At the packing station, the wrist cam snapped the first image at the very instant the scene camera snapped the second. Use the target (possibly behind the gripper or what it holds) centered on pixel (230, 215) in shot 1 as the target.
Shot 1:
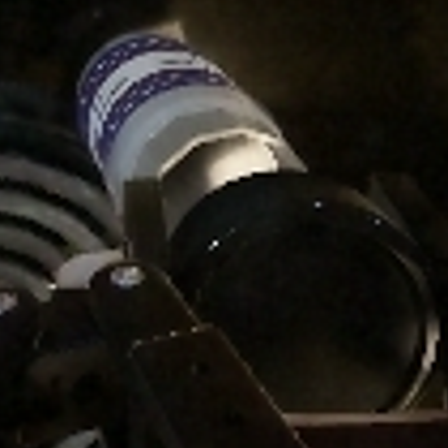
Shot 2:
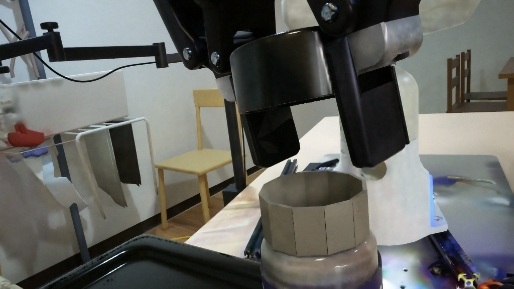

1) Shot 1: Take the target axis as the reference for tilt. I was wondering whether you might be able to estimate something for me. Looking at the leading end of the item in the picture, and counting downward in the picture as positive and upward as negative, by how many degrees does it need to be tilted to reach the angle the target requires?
-4°

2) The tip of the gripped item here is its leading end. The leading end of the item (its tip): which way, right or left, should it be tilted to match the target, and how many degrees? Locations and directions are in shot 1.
Left, 8°

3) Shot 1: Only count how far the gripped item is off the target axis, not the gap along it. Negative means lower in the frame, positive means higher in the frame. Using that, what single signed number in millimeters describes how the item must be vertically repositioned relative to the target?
+2 mm

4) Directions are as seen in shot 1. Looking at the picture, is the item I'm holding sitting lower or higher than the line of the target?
lower

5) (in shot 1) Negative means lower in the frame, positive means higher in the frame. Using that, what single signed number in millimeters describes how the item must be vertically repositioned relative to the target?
+2 mm
